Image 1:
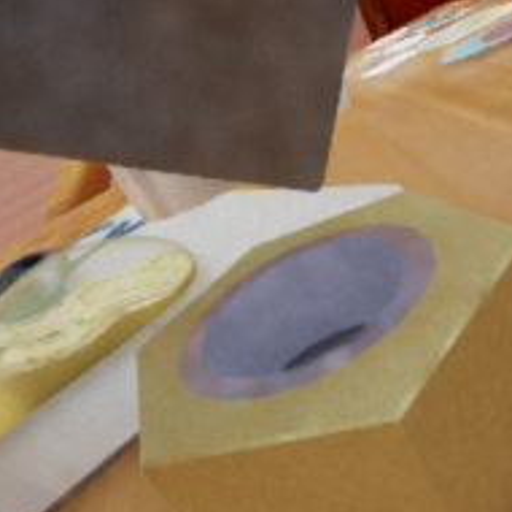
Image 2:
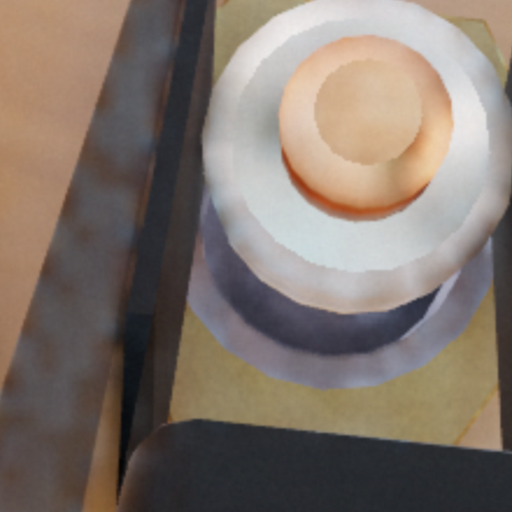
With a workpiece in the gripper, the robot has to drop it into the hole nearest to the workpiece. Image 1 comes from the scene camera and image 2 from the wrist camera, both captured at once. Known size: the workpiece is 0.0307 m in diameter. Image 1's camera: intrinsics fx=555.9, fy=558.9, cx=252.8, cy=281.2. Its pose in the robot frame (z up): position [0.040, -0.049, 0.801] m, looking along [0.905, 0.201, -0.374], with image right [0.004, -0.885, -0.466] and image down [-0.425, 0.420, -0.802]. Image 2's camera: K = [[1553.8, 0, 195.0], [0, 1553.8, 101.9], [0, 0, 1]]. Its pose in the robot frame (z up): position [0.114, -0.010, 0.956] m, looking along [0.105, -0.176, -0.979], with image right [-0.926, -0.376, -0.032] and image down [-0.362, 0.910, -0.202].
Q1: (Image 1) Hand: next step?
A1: Move the workpiece 2.7 mm left. Then push it straight in.
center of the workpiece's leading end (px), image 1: [242, 156]
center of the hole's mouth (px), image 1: [298, 300]
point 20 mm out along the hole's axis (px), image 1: [233, 182]
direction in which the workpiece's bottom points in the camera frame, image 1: [0.49, 0.80, 0.35]
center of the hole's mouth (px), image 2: [333, 220]
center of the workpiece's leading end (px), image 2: [352, 170]
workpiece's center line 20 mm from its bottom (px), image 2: [360, 141]
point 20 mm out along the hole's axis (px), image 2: [343, 197]
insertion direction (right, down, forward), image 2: [0.03, 0.20, 0.98]
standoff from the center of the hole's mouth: 22.5 mm
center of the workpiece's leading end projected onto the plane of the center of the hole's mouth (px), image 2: [340, 199]
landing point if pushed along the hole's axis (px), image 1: [314, 292]
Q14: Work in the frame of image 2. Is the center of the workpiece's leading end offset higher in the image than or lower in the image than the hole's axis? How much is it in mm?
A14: higher, 2.6 mm
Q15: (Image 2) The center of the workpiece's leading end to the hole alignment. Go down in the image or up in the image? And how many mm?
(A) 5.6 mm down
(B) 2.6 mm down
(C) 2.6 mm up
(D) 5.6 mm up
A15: B
